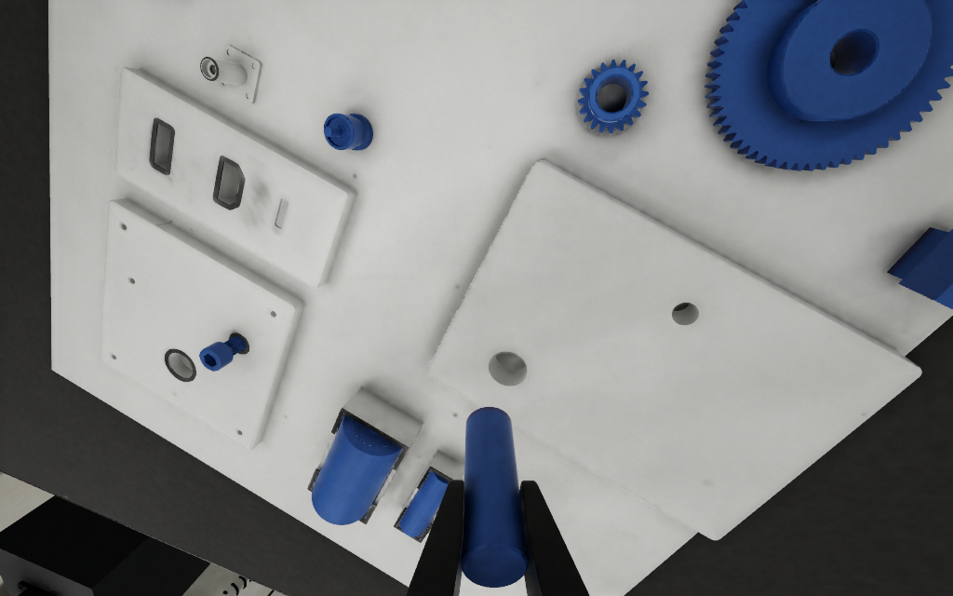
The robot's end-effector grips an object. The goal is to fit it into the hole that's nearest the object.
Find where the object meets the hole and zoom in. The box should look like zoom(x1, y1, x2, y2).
zoom(340, 326, 610, 596)
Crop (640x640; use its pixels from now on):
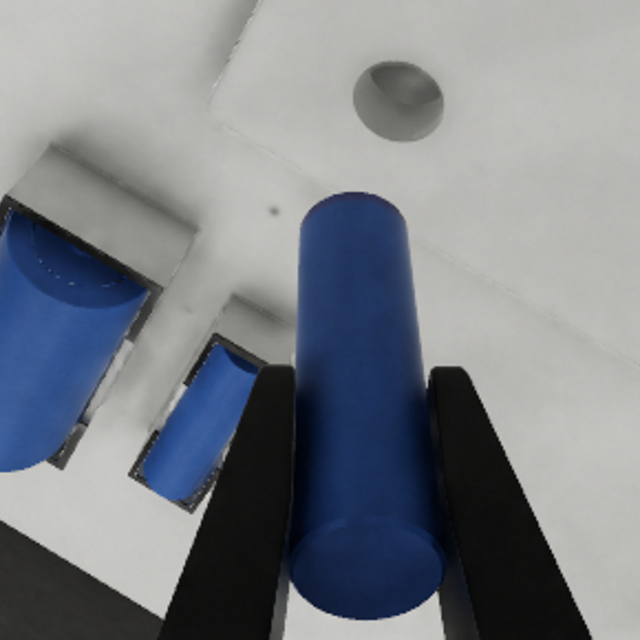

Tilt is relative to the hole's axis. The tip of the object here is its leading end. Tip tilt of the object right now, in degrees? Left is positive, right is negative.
+14.6°
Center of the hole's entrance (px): (397, 102)
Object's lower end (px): (353, 232)
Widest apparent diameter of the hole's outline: 92 px
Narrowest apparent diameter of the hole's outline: 78 px
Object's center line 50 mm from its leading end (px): (369, 569)
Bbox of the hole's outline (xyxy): [353, 61, 443, 142]
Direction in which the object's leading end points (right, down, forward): [0.00, -0.40, 0.92]
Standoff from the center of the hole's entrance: 38.2 mm
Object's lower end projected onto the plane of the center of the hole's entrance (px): (399, 102)
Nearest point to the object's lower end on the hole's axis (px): (351, 232)
